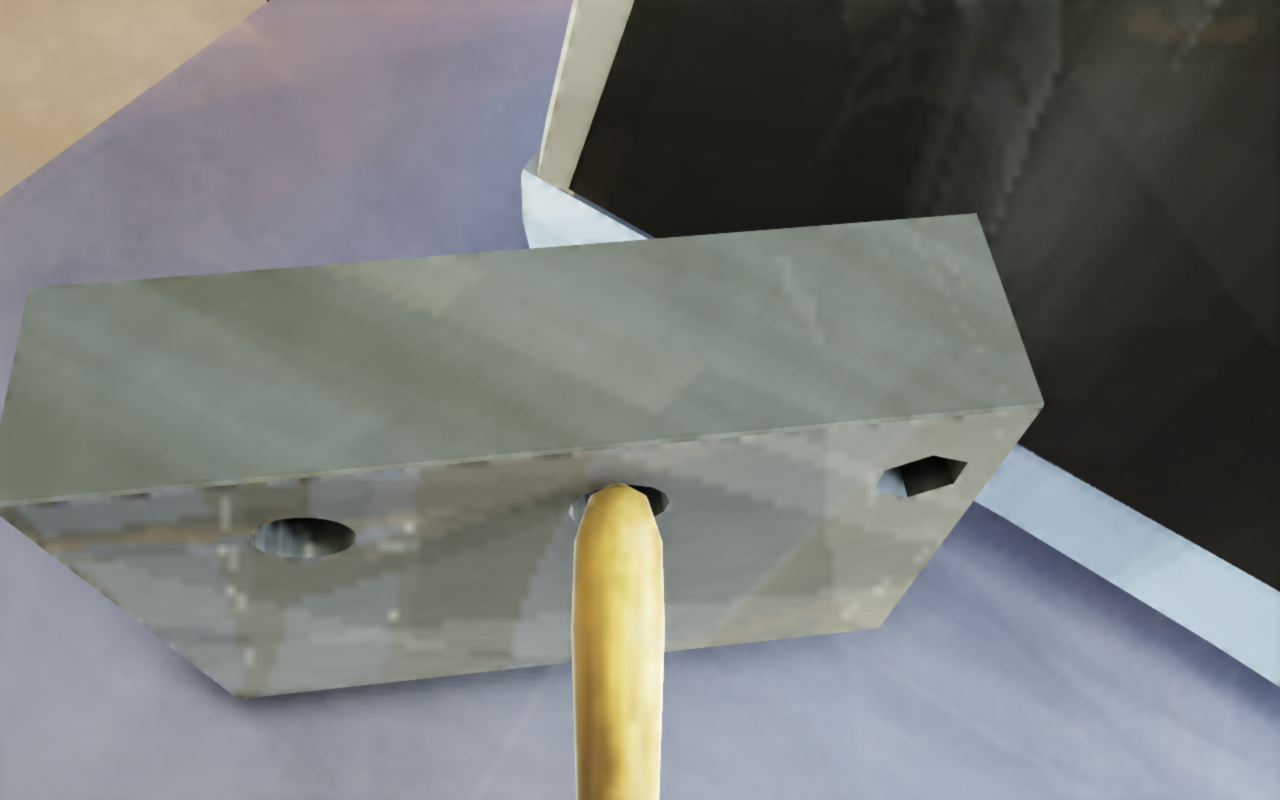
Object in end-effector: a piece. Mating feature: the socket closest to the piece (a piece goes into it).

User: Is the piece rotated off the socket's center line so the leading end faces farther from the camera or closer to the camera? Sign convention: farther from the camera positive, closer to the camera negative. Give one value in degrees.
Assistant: 1
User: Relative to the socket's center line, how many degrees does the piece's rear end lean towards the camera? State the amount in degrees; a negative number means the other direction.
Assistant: 1
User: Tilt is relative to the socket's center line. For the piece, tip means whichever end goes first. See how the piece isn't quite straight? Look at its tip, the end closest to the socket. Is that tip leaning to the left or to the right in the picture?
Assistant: Right
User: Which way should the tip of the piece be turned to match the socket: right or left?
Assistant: Left
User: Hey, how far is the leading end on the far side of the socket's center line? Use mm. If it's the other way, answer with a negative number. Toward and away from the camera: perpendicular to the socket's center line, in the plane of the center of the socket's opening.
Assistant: -10
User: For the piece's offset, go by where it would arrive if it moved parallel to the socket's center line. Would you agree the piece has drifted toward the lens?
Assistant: Yes
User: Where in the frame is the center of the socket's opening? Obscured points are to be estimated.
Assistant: x=618, y=507
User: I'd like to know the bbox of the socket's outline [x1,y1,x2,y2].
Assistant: [567, 485, 669, 527]
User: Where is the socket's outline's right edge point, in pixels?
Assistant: x=669, y=501
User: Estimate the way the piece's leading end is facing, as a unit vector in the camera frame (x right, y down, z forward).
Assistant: [-0.01, -0.86, 0.50]
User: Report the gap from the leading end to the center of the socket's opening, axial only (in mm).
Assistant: 1 mm
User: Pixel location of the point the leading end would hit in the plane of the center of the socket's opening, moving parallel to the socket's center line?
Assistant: x=617, y=480
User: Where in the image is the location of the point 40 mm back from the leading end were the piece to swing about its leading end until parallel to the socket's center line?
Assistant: x=650, y=757
